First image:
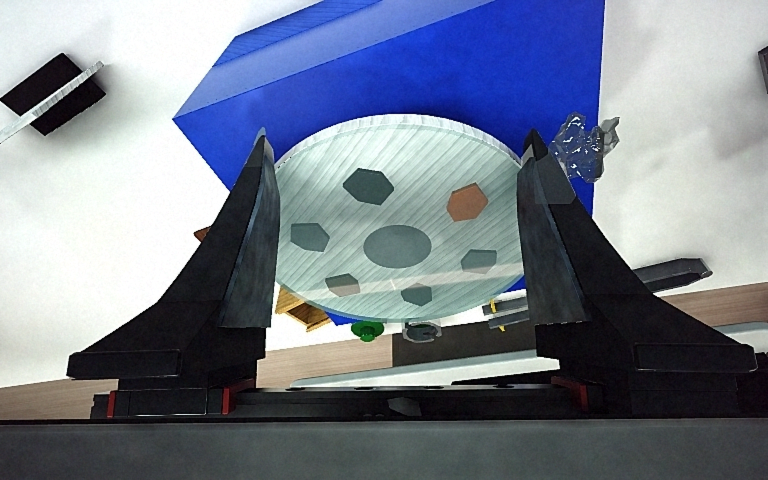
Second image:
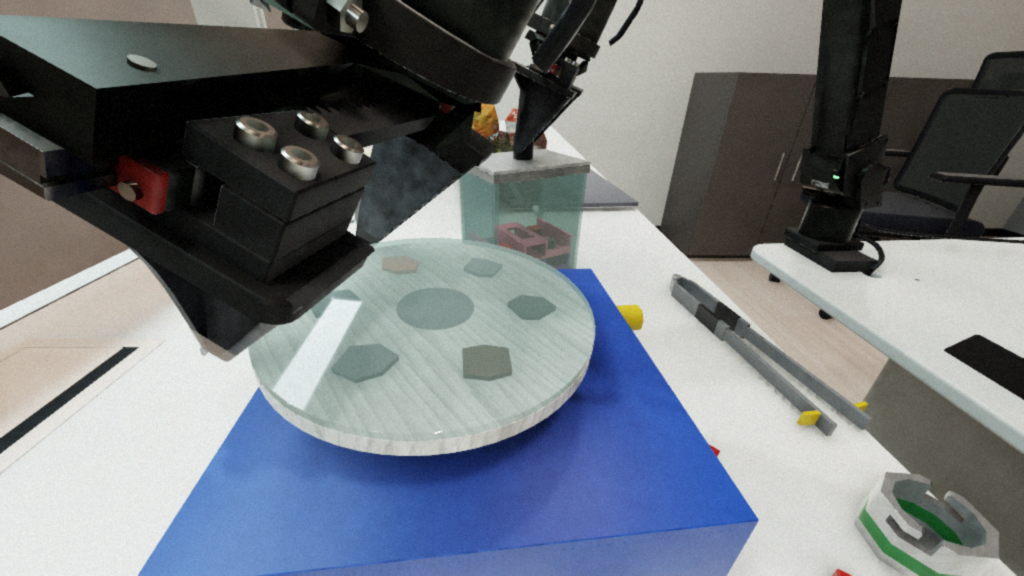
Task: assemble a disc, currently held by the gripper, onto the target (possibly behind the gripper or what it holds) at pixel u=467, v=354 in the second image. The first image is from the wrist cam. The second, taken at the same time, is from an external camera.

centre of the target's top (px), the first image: (420, 213)
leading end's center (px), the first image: (397, 237)
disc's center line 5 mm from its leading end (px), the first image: (397, 246)
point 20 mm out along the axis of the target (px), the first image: (423, 241)
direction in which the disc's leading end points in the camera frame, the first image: [0.00, -0.76, 0.66]
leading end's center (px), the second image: (436, 319)
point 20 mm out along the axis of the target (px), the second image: (466, 317)
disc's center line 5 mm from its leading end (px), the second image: (435, 309)
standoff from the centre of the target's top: 25.8 mm
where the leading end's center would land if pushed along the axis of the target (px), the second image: (440, 369)
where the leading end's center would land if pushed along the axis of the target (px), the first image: (395, 200)
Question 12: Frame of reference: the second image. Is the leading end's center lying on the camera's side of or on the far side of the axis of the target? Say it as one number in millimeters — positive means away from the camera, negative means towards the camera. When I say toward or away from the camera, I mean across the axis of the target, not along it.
-8.8
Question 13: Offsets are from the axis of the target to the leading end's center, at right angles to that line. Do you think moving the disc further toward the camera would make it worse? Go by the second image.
Yes
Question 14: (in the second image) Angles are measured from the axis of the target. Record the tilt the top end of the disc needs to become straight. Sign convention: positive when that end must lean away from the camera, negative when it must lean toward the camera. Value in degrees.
2°
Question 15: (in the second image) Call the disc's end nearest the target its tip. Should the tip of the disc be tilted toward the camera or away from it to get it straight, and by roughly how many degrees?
Toward the camera, 2°
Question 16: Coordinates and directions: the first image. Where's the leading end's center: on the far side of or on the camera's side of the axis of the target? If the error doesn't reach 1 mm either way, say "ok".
camera's side
